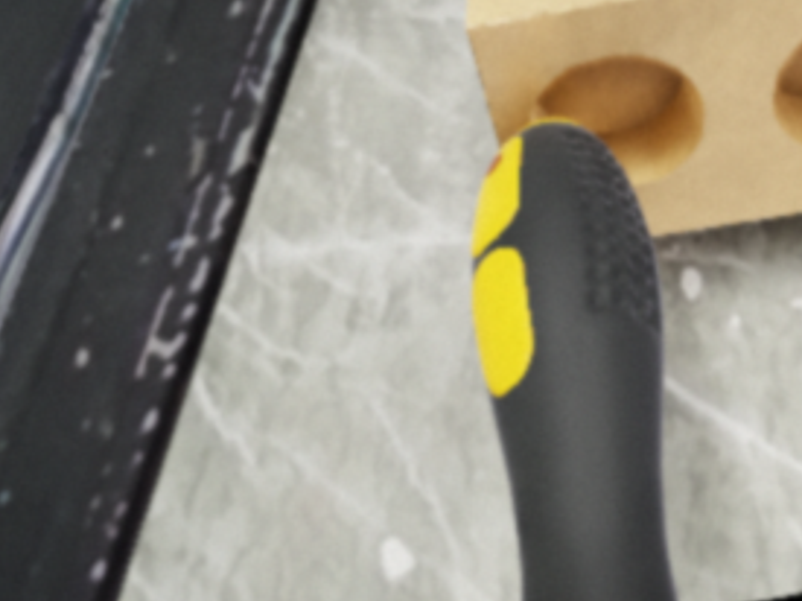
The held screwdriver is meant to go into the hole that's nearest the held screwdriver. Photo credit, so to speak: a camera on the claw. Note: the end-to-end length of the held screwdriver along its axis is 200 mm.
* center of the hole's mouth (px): [618, 126]
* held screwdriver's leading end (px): [551, 148]
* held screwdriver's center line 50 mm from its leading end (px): [572, 346]
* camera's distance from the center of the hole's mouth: 14.9 cm
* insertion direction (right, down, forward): [-0.05, -0.69, 0.72]
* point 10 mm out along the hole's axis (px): [624, 156]
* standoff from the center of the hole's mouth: 3.0 mm
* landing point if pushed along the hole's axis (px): [550, 139]
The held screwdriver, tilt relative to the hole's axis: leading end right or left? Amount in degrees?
0 deg
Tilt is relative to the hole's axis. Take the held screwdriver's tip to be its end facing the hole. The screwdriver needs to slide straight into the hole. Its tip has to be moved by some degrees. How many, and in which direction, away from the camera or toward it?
2 degrees, away from the camera.
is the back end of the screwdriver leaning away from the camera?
yes
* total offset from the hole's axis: 14.4 mm
